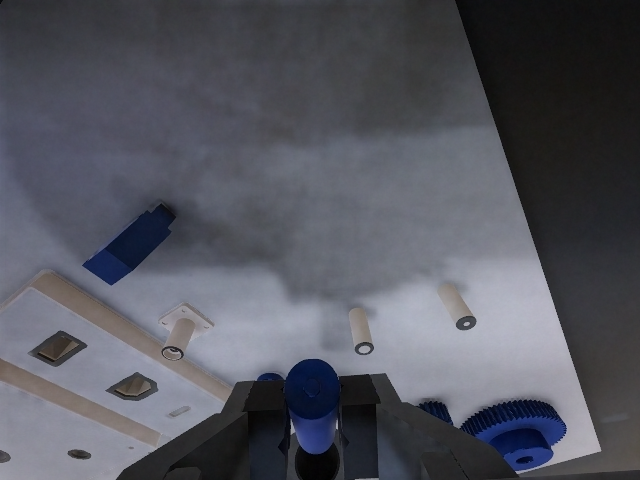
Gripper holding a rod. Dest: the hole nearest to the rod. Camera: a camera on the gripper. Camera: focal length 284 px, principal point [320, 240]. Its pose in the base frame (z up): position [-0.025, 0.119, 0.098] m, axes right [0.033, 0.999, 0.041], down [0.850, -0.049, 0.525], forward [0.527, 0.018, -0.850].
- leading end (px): [315, 430]
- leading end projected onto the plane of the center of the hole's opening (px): [317, 448]
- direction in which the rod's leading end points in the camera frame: [0.01, 0.70, 0.71]

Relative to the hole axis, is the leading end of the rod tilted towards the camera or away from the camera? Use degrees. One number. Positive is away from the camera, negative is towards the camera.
14

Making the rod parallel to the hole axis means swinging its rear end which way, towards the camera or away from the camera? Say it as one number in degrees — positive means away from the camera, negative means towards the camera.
14

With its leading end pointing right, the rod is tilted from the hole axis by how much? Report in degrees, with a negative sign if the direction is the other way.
0
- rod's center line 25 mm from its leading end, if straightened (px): [312, 393]

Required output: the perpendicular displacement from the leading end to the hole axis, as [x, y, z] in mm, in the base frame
[0.0, -0.2, 4.0]

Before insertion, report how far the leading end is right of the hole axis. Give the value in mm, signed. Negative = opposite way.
0.5
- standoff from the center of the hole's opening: 14.8 mm
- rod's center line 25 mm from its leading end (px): [314, 412]

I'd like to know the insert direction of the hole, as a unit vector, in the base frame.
[1.00, 0.00, 0.00]

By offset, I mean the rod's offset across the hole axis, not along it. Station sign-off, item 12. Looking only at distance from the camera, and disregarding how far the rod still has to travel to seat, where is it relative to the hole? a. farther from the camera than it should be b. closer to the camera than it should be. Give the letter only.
a

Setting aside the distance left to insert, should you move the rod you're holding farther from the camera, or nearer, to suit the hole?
Nearer

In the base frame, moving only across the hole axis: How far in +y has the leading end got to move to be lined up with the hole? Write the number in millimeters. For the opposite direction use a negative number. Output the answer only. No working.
-0.2
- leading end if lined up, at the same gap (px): [315, 442]
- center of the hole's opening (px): [317, 459]

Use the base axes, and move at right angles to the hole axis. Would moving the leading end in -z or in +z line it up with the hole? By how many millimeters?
4.0 mm +z
